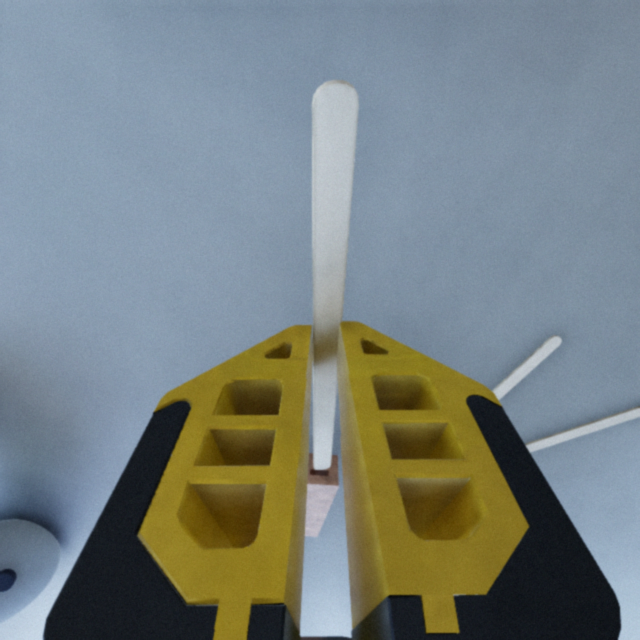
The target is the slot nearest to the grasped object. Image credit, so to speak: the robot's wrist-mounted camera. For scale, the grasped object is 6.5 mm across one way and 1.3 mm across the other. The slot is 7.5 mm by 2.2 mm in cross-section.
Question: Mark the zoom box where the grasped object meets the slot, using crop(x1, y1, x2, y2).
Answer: crop(290, 410, 390, 510)
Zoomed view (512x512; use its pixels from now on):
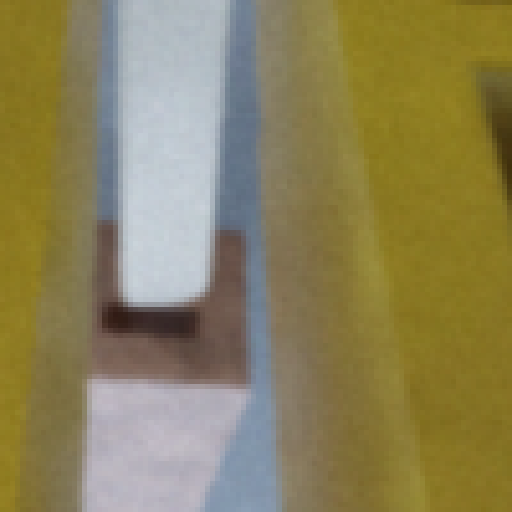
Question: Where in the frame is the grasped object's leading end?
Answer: [164, 299]
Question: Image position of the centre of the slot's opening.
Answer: [152, 320]
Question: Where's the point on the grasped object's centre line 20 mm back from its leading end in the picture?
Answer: [168, 189]
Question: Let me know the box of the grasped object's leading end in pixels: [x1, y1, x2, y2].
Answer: [125, 284, 203, 313]
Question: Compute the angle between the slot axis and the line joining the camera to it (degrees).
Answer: 27
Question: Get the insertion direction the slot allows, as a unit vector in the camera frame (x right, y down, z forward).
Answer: [-0.16, 0.70, 0.70]
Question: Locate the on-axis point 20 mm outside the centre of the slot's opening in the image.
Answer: [197, 188]
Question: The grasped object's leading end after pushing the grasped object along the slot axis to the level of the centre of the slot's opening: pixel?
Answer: [155, 325]
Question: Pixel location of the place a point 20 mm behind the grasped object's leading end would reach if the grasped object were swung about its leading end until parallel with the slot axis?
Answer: [211, 162]
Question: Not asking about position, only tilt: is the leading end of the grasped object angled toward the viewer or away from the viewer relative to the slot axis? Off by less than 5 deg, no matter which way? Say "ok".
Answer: away
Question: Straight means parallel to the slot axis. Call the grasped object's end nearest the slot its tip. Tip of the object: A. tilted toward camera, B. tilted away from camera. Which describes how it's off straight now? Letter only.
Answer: B
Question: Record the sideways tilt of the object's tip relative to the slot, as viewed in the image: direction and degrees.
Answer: Right, 6°
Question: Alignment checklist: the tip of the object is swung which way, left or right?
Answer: right
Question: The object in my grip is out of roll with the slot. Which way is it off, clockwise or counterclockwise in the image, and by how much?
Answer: Counterclockwise, by 9°.
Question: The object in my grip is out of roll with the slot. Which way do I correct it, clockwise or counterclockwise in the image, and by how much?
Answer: Clockwise, by 9°.
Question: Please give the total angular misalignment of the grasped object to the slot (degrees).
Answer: 10
